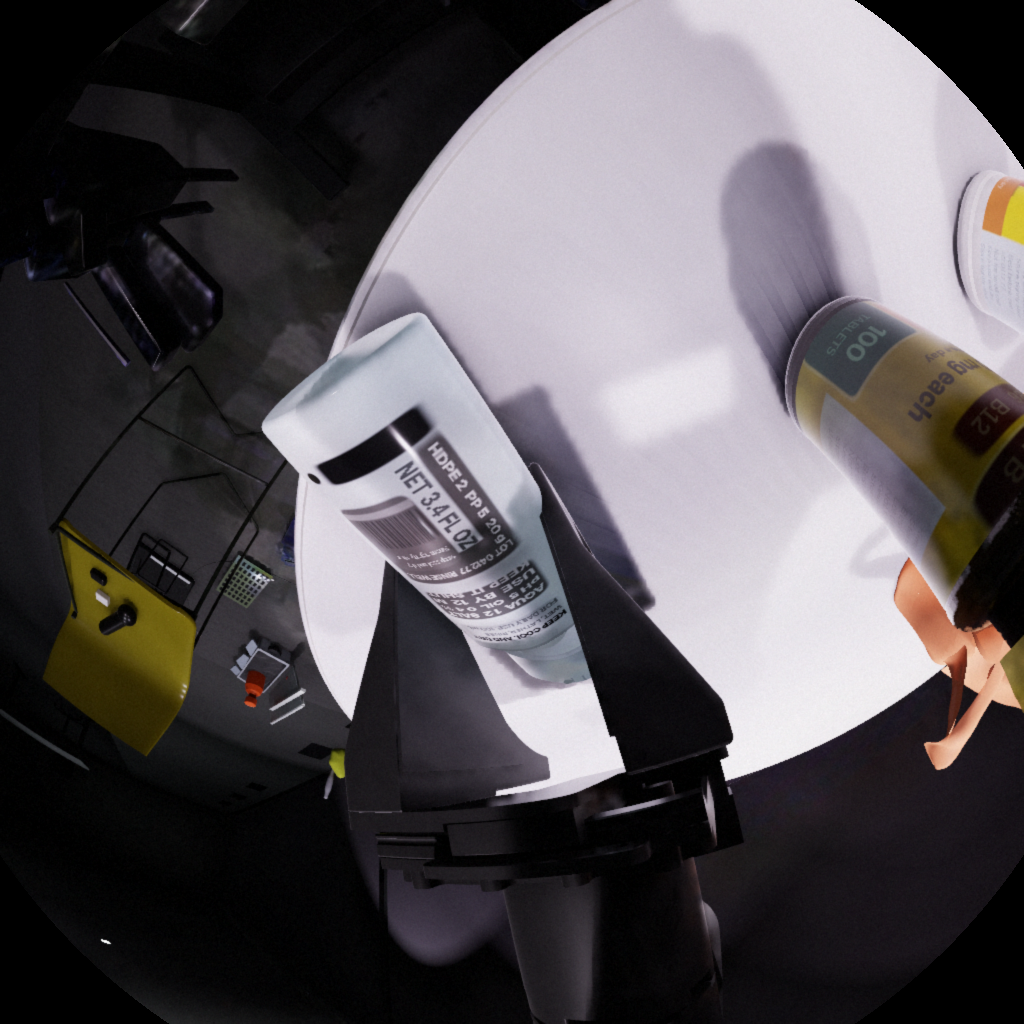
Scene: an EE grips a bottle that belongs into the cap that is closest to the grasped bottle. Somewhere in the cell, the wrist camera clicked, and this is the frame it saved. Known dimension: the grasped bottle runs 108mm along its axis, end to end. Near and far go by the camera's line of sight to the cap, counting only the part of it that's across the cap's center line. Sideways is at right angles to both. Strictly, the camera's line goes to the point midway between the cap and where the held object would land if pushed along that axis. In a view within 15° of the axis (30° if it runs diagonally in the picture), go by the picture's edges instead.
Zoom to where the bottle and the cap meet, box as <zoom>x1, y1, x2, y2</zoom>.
<zoom>410, 480, 640, 710</zoom>
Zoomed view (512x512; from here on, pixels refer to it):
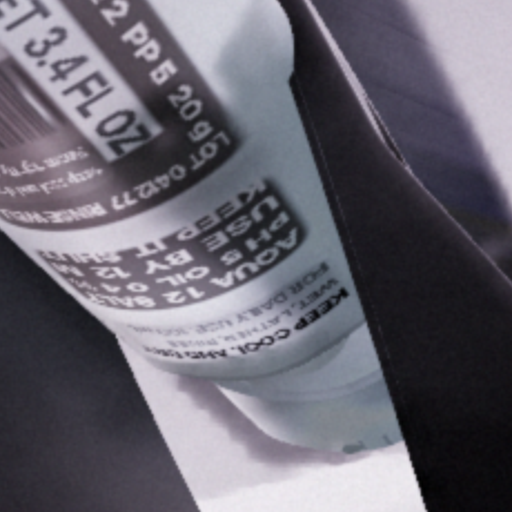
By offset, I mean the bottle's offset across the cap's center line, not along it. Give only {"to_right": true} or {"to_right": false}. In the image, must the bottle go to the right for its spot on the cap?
{"to_right": true}
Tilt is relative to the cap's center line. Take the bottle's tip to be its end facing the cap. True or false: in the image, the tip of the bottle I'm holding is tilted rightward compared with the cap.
True
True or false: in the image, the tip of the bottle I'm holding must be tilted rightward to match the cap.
False
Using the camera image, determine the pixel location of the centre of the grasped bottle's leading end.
[301, 325]
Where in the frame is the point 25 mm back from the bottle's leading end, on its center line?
[231, 243]
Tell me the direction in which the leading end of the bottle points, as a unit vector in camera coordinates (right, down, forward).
[0.45, 0.64, 0.62]
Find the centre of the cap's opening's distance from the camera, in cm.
15.1 cm
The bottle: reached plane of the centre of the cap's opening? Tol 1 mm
Yes
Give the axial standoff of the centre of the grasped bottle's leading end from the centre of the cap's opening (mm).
0.4
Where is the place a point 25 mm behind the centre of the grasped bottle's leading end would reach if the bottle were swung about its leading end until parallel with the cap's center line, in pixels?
[234, 239]
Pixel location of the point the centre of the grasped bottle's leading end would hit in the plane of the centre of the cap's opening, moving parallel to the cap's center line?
[302, 326]
